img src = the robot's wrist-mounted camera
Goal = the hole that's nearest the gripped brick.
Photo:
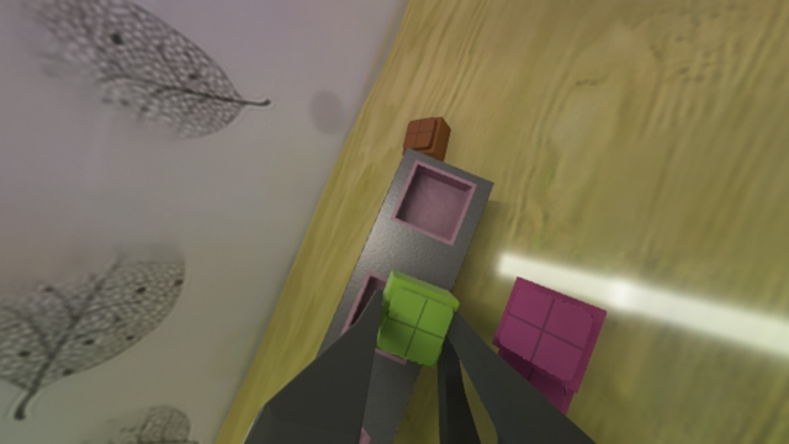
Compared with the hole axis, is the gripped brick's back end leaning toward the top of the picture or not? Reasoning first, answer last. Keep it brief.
Leading end at (409, 308)
20 mm back along its center line: (414, 324)
If it were straight, that would be at (411, 319)
The difference has a component of 4.7 px toward the bottom of the picture
At about 2.36 px/mm, that's 4.7 / 2.36 = 2.0 mm
Its back end leans asin(2.0 / 20) = 6° that way, so its leading end points toward the top of the picture
Answer: no

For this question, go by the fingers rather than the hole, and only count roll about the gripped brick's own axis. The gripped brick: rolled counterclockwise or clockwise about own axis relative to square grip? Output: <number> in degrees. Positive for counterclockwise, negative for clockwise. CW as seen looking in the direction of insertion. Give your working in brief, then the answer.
Across its leading end, its midline runs from (380, 298) to (437, 319)
Square in the fingers, that would run from (379, 302) to (439, 315)
So it's rolled about 9° clockwise
Answer: -9

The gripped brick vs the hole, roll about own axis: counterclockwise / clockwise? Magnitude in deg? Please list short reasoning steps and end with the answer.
Across its leading end, its midline runs from (380, 298) to (437, 319)
Matched to the hole, that would run from (381, 297) to (437, 320)
So it's rolled about 2° counterclockwise
Answer: counterclockwise, 2°

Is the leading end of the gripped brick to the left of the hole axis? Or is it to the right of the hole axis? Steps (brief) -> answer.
Leading end at (409, 308), hole at (386, 316)
Gap along the axis ≈ 12.0 mm
Pushed straight in, it lands at (408, 303)
Its miss has a component of 22.0 px right
Scale that way ≈ 1.77 px/mm
Offset = 22.0 / 1.77 = 12.4 mm
Answer: right

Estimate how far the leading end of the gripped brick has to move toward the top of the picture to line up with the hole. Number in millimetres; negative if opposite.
-7.0

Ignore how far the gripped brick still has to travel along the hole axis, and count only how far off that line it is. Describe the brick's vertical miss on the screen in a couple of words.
Too far up
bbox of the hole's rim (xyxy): [345, 275, 426, 359]
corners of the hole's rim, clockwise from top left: (370, 275), (426, 299), (402, 359), (345, 333)
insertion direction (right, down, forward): [0.00, 0.11, 0.99]
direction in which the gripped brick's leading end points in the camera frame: [-0.05, 0.01, 1.00]
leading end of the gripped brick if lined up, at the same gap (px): (385, 322)
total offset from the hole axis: 14.2 mm
